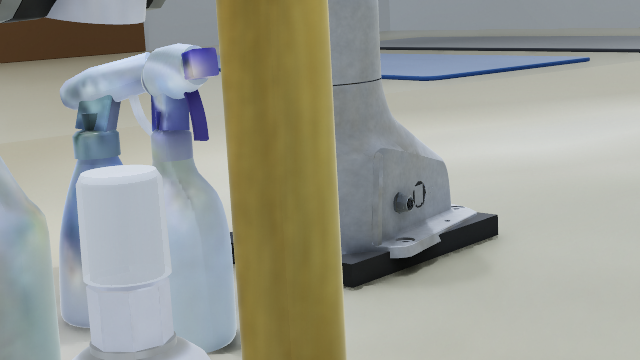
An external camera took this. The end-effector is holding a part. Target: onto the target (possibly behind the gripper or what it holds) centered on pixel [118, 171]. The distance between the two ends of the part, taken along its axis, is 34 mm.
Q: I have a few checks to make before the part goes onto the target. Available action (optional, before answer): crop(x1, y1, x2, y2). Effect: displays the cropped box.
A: crop(0, 0, 280, 280)
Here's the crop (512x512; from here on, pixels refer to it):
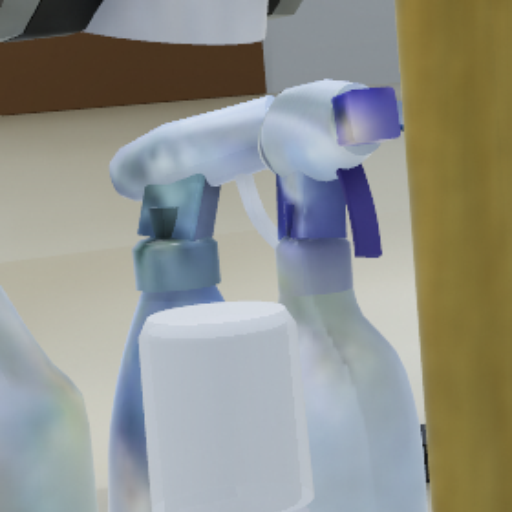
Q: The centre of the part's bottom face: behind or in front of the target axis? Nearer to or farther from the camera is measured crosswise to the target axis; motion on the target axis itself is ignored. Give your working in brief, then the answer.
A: Lower end at (159, 27), target at (216, 312)
Gap along the axis ≈ 31.8 mm
Pushed straight on, it lands at (187, 328)
Its miss has a component of 13.0 px toward the viewer
Scale that way ≈ 1.42 px/mm
Offset = 13.0 / 1.42 = 9.2 mm
Final answer: in front
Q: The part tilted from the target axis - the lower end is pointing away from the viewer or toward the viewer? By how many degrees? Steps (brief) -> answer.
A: If it were straight, the part would be seen about 90° from end-on
It's seen about 82° from end-on
Its top leans 90 - 82 = 8° toward the viewer, so its lower end points away from the viewer
Final answer: away, 8 degrees
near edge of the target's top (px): (217, 324)
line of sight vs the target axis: 81 degrees
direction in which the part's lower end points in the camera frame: [-0.11, 0.96, 0.27]
